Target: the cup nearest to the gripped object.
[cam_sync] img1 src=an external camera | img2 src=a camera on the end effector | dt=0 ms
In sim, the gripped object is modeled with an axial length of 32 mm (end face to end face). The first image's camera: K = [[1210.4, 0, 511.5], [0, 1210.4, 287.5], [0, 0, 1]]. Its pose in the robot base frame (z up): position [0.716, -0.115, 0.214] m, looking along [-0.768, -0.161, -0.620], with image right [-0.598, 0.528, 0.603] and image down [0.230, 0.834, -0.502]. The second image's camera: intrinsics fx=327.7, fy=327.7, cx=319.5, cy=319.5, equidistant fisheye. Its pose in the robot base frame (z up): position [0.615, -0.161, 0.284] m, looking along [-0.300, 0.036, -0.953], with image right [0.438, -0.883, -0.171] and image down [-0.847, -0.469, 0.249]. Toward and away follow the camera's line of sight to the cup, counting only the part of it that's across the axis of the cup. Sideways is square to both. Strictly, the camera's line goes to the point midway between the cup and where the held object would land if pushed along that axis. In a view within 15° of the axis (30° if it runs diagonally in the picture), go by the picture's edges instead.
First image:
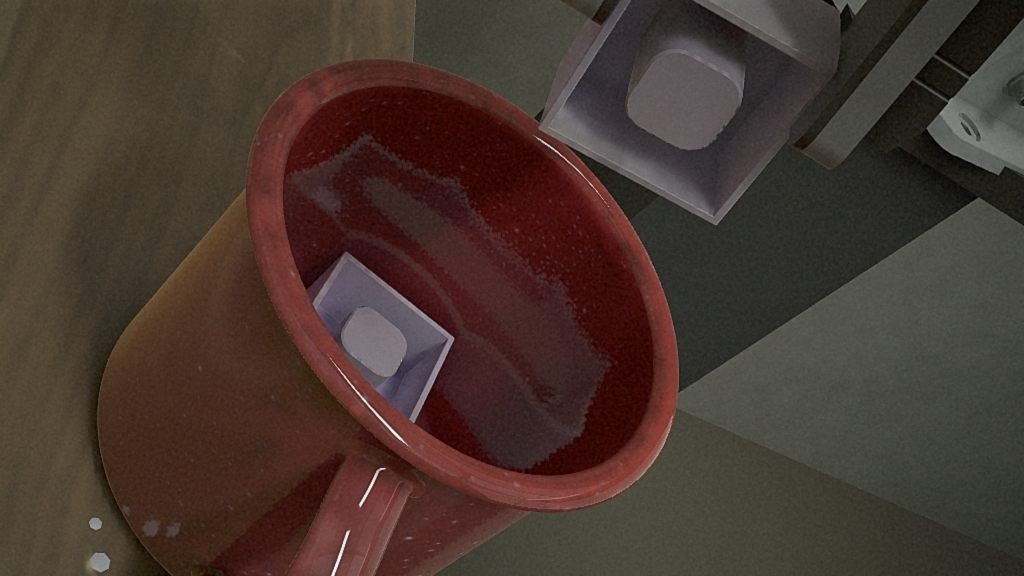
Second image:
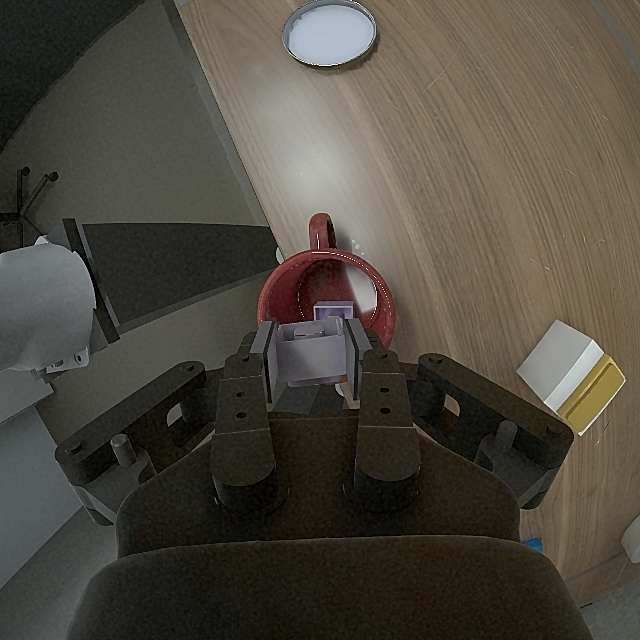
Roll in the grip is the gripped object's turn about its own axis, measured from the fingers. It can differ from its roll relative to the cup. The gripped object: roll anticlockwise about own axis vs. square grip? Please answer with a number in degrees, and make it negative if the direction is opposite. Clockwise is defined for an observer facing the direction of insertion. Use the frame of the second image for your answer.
6
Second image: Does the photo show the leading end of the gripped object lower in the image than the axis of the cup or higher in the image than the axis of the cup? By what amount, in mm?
Lower, 0.3 mm
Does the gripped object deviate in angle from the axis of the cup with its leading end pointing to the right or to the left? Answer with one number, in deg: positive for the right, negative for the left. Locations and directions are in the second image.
-12
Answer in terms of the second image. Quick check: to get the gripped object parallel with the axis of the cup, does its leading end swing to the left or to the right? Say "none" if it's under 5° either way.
Right
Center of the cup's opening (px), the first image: (489, 262)
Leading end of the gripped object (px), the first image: (635, 144)
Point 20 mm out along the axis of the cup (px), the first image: (560, 201)
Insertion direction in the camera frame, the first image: [-0.60, 0.50, 0.62]
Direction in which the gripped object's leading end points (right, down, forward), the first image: [-0.44, 0.62, 0.65]
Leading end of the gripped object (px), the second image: (311, 338)
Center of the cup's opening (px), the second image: (324, 320)
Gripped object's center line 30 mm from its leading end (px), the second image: (311, 358)
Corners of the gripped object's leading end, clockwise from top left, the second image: (279, 324), (338, 317), (342, 350), (284, 358)
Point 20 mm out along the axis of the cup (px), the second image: (318, 328)
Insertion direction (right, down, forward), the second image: [0.17, -0.25, 0.95]
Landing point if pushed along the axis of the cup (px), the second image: (322, 320)
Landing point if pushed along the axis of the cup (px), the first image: (494, 265)
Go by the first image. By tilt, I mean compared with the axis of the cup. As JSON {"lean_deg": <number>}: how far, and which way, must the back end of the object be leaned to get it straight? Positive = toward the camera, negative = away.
{"lean_deg": -3}
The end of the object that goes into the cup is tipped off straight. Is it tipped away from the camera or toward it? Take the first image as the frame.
away
